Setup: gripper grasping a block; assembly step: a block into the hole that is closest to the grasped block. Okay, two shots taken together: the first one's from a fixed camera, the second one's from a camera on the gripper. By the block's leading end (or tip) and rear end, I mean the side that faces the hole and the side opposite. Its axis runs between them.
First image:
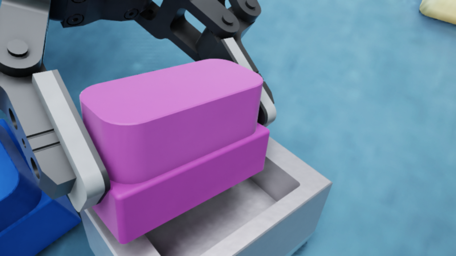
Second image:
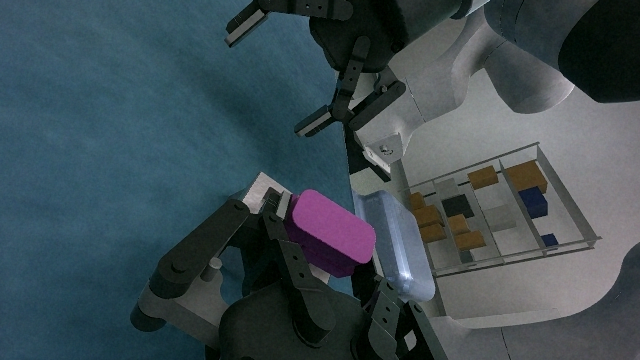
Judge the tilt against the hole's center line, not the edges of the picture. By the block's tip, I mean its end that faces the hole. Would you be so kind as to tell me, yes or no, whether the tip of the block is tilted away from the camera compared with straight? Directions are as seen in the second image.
Yes
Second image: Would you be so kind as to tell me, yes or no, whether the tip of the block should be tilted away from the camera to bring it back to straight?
No
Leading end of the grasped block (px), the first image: (178, 179)
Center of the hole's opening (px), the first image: (218, 196)
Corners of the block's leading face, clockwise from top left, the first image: (78, 190), (214, 135), (265, 169), (121, 247)
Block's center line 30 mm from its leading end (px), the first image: (179, 108)
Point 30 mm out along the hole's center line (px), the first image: (223, 138)
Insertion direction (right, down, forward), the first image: [-0.07, 0.78, 0.62]
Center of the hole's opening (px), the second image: (294, 224)
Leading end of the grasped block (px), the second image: (310, 239)
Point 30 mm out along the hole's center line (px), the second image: (315, 211)
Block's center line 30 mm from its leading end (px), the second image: (330, 229)
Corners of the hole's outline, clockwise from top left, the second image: (269, 185), (332, 229), (320, 264), (250, 218)
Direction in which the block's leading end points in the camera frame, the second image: [-0.45, 0.41, 0.80]
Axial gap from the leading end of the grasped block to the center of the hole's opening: 10.1 mm
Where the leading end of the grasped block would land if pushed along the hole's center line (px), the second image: (303, 243)
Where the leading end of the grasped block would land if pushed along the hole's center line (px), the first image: (178, 197)
